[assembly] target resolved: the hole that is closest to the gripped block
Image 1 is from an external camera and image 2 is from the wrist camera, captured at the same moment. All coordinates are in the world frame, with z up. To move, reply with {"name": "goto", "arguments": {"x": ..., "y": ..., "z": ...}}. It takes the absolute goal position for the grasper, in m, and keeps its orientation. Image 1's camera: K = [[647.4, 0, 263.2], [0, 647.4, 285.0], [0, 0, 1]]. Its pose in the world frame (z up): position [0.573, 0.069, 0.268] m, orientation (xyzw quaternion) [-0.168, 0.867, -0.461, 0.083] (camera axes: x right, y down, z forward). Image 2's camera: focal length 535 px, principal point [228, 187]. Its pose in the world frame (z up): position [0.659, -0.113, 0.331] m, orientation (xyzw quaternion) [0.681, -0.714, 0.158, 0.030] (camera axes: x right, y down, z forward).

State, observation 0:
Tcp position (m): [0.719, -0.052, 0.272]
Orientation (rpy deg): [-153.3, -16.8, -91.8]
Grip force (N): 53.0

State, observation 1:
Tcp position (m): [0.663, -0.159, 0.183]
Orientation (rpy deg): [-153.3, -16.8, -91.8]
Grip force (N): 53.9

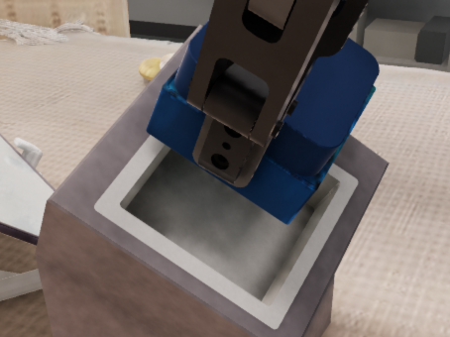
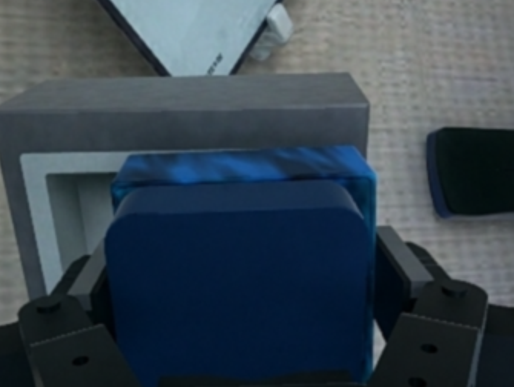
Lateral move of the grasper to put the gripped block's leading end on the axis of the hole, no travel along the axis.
{"name": "goto", "arguments": {"x": 0.657, "y": -0.135, "z": 0.169}}
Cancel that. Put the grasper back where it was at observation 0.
{"name": "goto", "arguments": {"x": 0.719, "y": -0.052, "z": 0.272}}
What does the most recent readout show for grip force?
53.9 N
